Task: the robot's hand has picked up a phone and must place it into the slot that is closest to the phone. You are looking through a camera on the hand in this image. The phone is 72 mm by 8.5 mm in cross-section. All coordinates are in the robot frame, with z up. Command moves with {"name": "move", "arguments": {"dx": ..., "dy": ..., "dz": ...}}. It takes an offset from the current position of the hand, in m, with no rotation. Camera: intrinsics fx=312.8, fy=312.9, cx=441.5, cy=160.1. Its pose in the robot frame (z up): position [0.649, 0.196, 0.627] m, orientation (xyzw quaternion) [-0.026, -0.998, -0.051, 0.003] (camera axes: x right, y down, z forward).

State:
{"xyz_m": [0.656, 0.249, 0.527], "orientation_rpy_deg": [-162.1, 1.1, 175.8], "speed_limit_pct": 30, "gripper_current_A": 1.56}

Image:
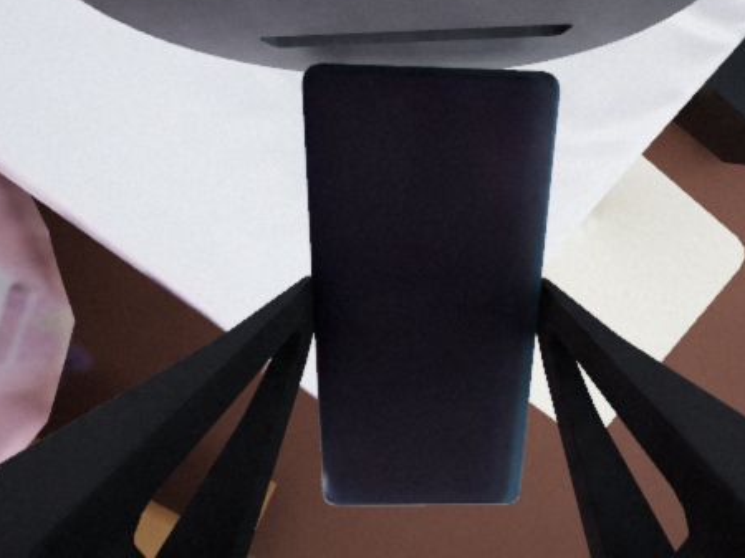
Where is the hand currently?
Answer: [0.656, 0.249, 0.527]
